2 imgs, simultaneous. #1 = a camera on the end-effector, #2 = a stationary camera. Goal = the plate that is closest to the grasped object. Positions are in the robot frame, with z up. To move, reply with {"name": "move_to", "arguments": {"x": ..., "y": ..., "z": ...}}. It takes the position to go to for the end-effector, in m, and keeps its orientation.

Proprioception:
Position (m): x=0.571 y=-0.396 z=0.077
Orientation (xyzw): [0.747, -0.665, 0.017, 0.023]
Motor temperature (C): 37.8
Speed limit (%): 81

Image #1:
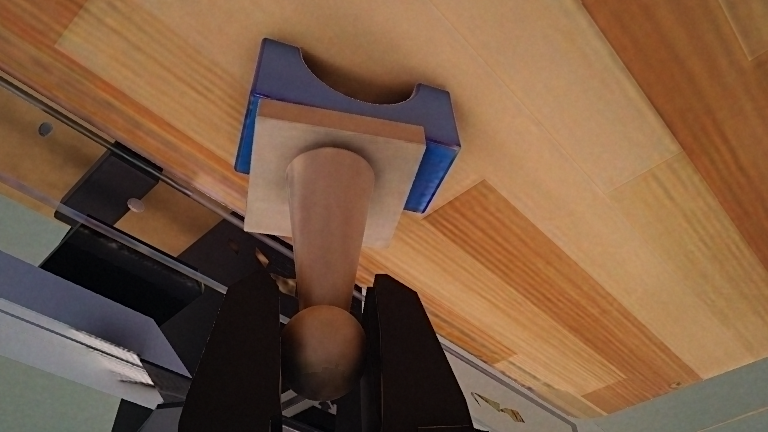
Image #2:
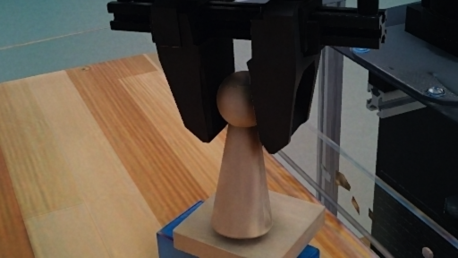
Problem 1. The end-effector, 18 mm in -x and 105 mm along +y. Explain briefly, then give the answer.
Now at x=0.571 y=-0.396 z=0.077
Move by x=-0.018 y=0.105 z=0.000
x: 0.571 - 0.018 = 0.553
y: -0.396 + 0.105 = -0.291
z: 0.077 + 0.000 = 0.077
=> {"name": "move_to", "arguments": {"x": 0.553, "y": -0.291, "z": 0.077}}
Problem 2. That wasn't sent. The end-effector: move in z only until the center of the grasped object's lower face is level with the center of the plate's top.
{"name": "move_to", "arguments": {"x": 0.571, "y": -0.396, "z": 0.074}}
